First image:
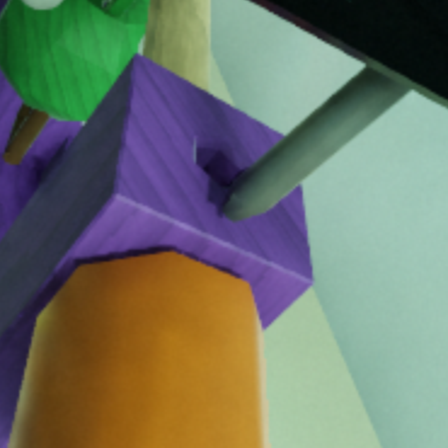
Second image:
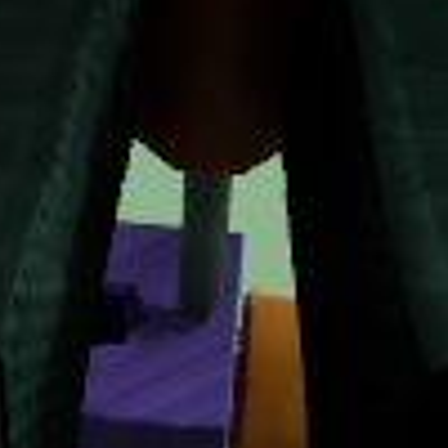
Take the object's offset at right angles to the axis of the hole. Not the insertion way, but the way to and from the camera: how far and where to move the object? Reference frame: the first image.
8 mm farther from the camera

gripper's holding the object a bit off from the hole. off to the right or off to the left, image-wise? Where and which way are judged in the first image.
to the right

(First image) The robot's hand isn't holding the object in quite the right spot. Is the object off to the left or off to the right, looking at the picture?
It's off to the right.

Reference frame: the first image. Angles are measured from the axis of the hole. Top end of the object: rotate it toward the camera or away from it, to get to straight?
Toward

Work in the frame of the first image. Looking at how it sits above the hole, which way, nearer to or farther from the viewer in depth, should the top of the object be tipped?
Toward the viewer

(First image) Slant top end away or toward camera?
toward

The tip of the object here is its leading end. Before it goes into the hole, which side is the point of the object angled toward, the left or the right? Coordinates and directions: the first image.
It's angled toward the left.
